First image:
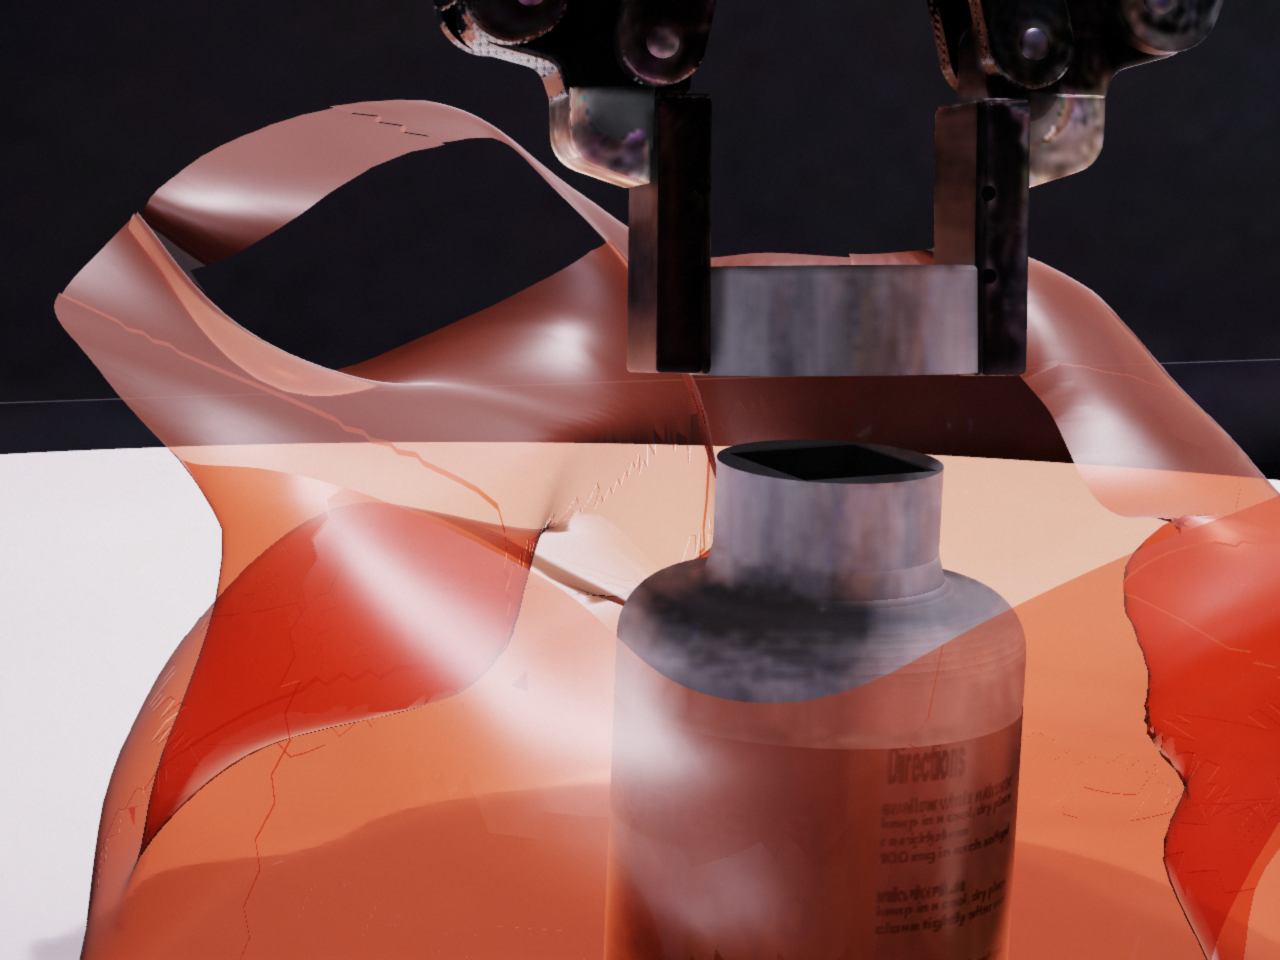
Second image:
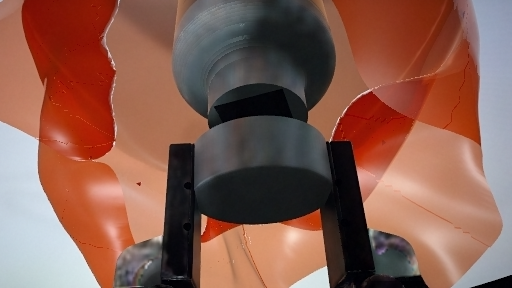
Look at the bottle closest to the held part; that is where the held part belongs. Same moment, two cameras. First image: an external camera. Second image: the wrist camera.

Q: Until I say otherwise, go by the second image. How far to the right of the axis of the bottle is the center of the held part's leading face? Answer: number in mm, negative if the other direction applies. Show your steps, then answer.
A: Leading end at [259, 154], bottle at [258, 121]
Gap along the axis ≈ 11.7 mm
Pushed straight on, it lands at [257, 124]
Its miss has a component of 1.4 px left
Scale that way ≈ 3.24 px/mm
Offset = 1.4 / 3.24 = 0.4 mm
Answer: -0.4
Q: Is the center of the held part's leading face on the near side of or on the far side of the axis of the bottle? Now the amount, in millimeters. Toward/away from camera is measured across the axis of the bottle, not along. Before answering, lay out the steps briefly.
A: The second image: leading end at [259, 154], bottle at [258, 121]
The first image: leading end at [833, 373], bottle at [829, 460]
Let g be the gap along the axis, d the offset away from the second image's camera, and s the offset to the right in the second image
s ≈ -0.4 mm
In the second image it looks 9.6 mm out along the axis: 0.73 g + 0.68 d = 9.6
In the first image it looks 11.8 mm out along the axis: 0.98 g + 0.18 d - 0.06 s = 11.8
Solving: g = 11.7 mm, d = 1.5 mm
Answer: 1.5 mm to the far side
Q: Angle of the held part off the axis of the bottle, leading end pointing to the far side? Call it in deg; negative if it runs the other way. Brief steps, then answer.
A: Leading end at [259, 154]
10 mm back along its center line: [261, 185]
If it were straight, that would be at [261, 182]
The difference has a component of 3.3 px to the far side
At about 2.06 px/mm, that's 3.3 / 2.06 = 1.6 mm
Its back end leans asin(1.6 / 10) = 9° that way, so its leading end points to the near side
Answer: -9
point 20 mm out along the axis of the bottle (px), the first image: [836, 314]
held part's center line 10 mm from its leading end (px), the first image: [833, 299]
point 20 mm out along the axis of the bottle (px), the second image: [262, 173]
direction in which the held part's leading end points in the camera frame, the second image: [-0.06, -0.85, 0.52]
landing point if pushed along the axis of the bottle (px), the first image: [829, 458]
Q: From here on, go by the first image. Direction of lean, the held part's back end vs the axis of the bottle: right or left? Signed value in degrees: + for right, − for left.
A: -3
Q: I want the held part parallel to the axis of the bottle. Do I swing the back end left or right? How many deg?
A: 3° right
